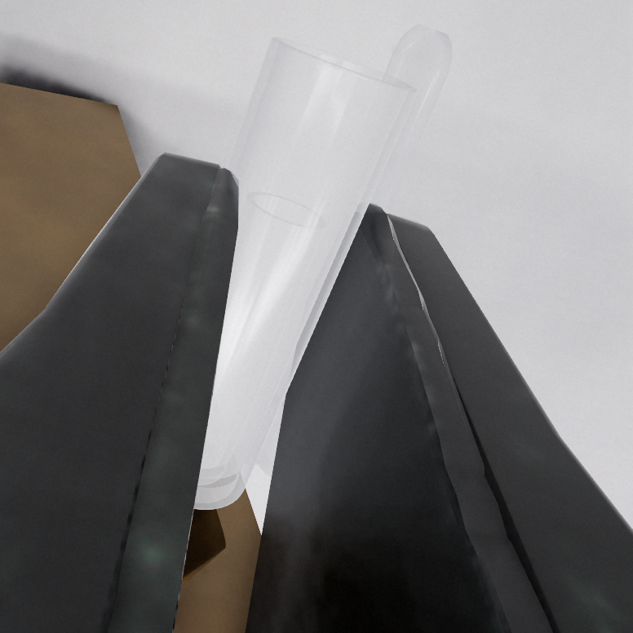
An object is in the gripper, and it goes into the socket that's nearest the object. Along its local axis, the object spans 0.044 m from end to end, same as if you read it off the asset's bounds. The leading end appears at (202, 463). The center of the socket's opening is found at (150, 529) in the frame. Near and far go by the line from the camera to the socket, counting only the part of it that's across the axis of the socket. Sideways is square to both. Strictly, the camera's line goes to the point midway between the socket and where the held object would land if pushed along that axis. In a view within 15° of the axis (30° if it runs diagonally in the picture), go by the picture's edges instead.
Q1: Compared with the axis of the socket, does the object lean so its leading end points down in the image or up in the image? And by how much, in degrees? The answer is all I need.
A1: 22 degrees down
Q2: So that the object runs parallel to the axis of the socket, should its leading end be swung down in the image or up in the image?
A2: Up
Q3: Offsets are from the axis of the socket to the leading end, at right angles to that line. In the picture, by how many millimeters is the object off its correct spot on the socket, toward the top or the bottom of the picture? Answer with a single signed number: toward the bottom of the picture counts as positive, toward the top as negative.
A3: -1.6 mm
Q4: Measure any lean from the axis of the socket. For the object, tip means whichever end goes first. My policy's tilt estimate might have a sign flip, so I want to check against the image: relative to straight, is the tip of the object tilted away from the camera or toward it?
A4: The tip is tilted toward the camera.
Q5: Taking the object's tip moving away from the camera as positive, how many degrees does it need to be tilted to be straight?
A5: 12°
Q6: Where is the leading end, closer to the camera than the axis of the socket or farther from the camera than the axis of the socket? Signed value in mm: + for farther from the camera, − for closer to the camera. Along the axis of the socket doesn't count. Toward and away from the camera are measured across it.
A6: -0.4
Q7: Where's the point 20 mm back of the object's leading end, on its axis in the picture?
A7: (273, 284)
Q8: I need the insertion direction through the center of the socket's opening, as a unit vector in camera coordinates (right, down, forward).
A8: [-0.48, 0.61, 0.63]
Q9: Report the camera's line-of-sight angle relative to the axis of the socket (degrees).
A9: 32
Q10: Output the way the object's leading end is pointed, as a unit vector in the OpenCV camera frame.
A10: [-0.31, 0.88, 0.35]
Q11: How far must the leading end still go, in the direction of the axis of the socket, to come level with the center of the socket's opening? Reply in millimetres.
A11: 15.0 mm
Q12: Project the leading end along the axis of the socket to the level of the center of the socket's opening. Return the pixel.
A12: (138, 520)
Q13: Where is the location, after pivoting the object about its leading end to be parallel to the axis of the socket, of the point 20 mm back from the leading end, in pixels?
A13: (321, 357)
